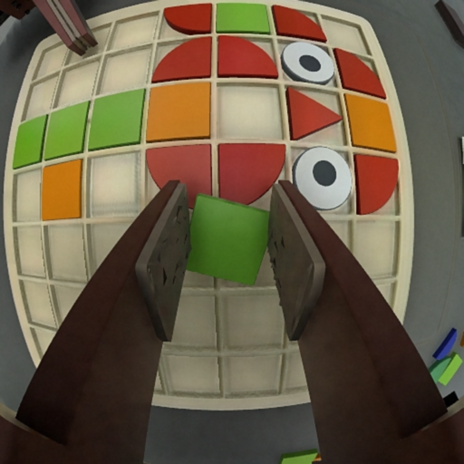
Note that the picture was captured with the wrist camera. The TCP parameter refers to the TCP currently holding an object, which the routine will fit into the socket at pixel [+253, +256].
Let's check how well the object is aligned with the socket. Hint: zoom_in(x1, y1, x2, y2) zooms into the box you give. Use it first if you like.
zoom_in(130, 140, 320, 330)
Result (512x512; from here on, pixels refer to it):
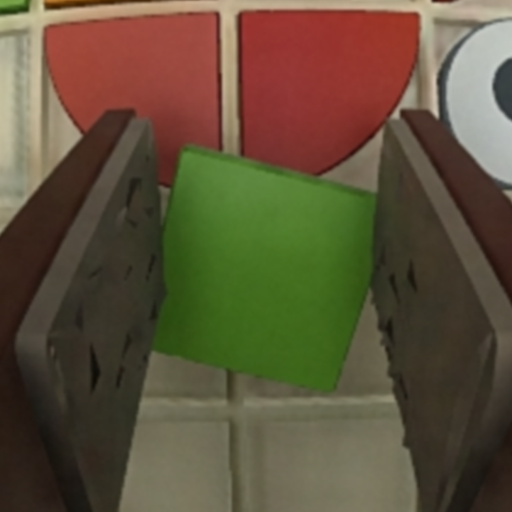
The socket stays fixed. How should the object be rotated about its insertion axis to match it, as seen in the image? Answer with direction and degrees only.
counterclockwise 16 degrees
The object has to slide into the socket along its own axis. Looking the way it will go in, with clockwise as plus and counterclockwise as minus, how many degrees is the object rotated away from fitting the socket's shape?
+16°
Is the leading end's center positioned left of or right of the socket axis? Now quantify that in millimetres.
10.1 mm left
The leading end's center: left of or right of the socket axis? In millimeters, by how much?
10.1 mm left
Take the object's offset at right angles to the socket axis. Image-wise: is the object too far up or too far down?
Too far up
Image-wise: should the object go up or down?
Down
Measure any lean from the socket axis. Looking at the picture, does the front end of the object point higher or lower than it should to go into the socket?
higher
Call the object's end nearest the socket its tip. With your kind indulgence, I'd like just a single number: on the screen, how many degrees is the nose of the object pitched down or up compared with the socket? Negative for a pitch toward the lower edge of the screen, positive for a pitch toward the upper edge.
+11°
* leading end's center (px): (261, 268)
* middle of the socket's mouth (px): (334, 313)
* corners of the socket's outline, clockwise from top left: (238, 218), (425, 216), (422, 401), (242, 407)
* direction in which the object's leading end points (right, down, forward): [-0.02, -0.25, 0.97]
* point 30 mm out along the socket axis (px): (370, 368)
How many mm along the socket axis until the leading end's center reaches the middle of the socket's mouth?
Can't tell exactly when looking along the axis: roughly 0 to 10 mm. A look from the side would help.
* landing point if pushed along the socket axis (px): (262, 263)
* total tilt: 11°
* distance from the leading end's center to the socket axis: 12.3 mm
